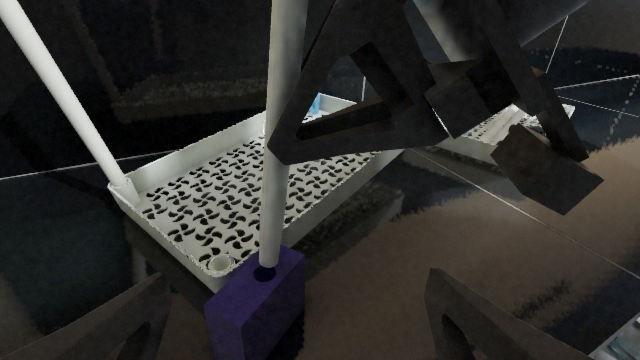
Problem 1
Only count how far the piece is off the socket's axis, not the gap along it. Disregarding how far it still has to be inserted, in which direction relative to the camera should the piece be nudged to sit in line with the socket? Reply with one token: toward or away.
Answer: toward
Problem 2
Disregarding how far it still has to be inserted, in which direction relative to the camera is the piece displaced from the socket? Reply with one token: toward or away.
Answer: away
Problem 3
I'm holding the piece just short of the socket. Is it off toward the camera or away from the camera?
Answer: It's off away from the camera.
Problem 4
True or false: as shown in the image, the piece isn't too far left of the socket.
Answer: True
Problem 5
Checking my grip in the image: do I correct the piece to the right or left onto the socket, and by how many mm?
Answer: Left, 3.0 mm
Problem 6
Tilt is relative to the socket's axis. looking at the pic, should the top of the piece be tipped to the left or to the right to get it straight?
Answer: left
